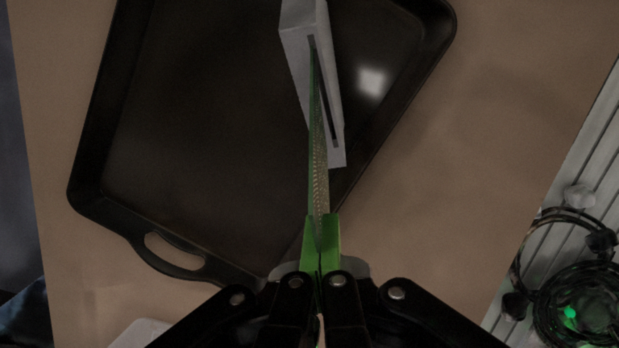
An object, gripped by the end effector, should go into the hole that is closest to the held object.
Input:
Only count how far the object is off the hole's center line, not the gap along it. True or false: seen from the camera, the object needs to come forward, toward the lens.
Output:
False
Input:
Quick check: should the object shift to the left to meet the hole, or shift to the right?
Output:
It should shift to the right.
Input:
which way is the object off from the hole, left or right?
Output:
left
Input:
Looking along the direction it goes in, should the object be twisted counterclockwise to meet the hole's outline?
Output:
Yes.
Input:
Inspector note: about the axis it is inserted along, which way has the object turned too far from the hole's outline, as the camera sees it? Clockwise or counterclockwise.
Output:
clockwise
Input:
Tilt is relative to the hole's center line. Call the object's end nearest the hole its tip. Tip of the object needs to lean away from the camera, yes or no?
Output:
No
